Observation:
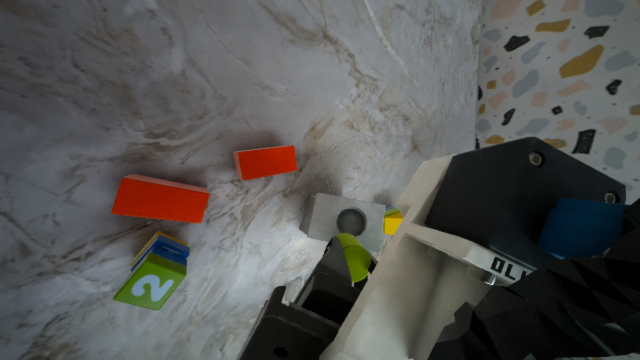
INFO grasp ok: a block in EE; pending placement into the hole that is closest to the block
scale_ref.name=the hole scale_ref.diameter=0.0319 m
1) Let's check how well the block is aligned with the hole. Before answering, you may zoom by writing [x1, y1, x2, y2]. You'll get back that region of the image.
[260, 160, 410, 310]
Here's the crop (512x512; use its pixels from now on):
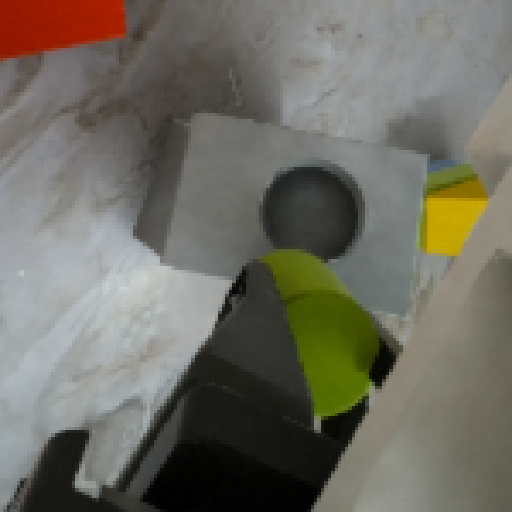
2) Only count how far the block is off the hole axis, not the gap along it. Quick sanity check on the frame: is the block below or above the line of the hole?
Below
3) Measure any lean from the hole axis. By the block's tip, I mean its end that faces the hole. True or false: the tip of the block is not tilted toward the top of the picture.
False
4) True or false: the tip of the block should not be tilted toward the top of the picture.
True
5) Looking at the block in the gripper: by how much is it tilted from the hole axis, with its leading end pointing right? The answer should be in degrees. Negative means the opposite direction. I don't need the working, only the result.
-7
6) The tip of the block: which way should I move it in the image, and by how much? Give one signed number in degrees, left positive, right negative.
-7°
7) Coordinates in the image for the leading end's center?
(288, 299)
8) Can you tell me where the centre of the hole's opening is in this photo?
(312, 210)
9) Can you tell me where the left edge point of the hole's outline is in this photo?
(260, 210)
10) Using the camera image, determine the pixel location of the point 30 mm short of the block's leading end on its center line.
(311, 342)
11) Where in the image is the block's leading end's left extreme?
(237, 301)
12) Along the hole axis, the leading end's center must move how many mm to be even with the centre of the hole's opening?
Unclear from nearly end-on: about 4 to 26 mm. A look from the side would help.
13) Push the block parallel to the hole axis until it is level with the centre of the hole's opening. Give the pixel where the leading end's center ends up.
(286, 298)
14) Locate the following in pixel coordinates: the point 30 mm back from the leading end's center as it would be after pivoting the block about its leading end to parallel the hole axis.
(294, 304)
